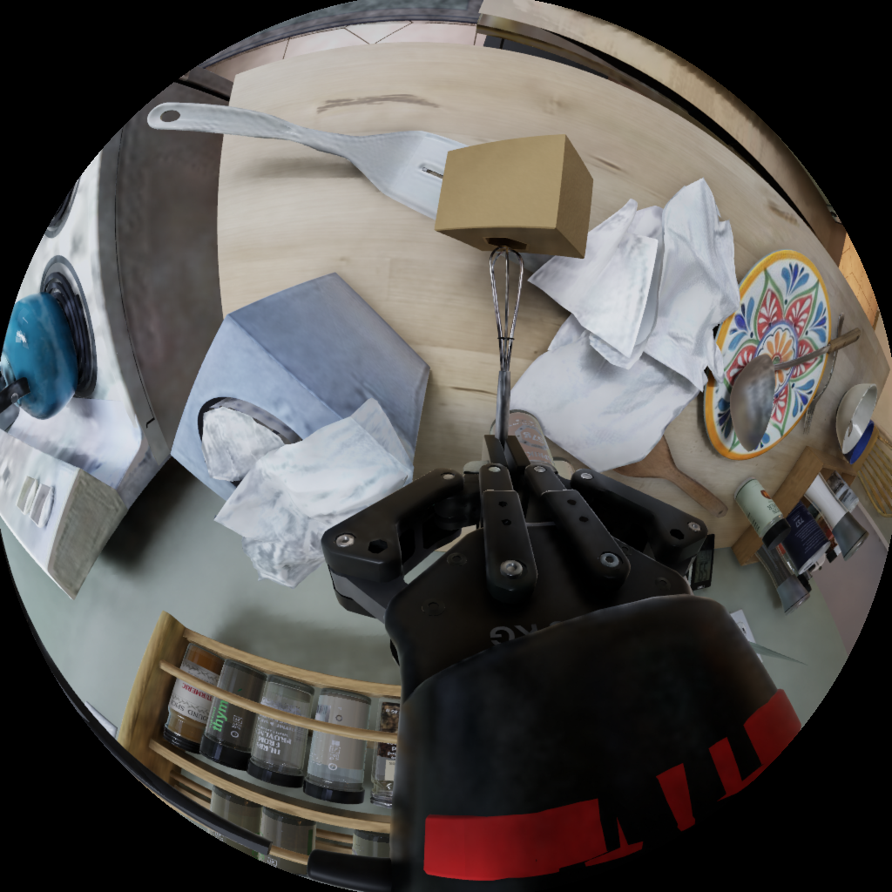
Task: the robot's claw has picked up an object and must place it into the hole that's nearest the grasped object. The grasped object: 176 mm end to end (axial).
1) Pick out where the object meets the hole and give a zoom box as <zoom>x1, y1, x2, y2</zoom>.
<zoom>450, 210, 610, 370</zoom>
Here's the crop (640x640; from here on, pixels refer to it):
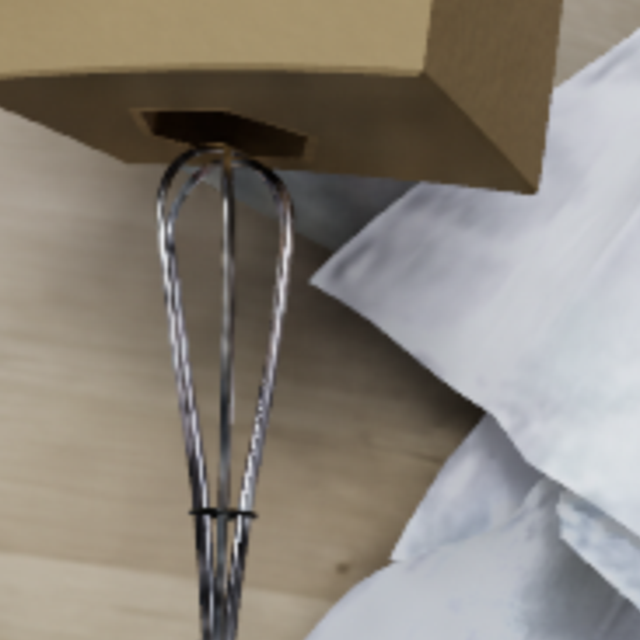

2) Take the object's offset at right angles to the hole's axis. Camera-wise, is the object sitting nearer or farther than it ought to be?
farther

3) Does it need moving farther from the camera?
No.

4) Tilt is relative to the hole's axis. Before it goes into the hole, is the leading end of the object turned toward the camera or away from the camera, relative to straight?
away

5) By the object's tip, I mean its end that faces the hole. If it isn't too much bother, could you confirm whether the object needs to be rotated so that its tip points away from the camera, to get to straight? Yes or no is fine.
No

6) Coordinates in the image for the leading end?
(226, 144)

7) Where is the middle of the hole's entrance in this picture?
(225, 134)

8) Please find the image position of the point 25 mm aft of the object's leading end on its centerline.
(225, 328)

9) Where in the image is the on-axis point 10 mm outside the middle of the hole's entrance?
(214, 208)

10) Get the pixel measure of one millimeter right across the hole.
8.2

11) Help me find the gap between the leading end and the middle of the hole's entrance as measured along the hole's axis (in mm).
0.6

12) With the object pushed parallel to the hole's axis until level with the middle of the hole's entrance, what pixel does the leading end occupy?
(226, 140)

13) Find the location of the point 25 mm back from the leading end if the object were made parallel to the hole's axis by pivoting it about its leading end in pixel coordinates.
(197, 328)
